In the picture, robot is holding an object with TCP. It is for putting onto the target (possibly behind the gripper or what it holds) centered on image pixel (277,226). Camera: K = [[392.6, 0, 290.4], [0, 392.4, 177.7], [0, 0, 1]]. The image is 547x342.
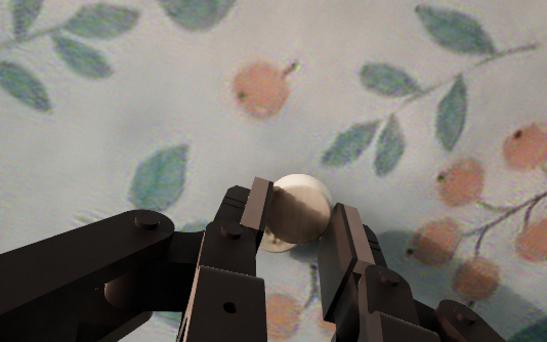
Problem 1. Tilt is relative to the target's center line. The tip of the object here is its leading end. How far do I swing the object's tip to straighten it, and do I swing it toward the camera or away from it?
6°, away from the camera
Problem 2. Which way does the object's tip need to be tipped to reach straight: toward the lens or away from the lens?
Away from the lens, by 6°.
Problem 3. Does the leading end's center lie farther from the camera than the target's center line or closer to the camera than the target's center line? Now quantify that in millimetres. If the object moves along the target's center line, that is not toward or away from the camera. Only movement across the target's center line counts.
closer, 10.5 mm
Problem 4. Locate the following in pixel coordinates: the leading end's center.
(298, 203)
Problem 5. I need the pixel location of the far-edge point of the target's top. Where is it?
(279, 254)
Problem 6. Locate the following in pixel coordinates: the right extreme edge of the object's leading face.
(331, 201)
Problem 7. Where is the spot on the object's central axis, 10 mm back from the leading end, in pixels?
(298, 215)
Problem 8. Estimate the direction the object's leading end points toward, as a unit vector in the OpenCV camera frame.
[0.01, -0.37, 0.93]
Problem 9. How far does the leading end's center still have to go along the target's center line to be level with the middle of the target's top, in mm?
5.3 mm
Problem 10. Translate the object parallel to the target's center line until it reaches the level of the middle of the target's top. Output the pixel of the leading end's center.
(297, 198)
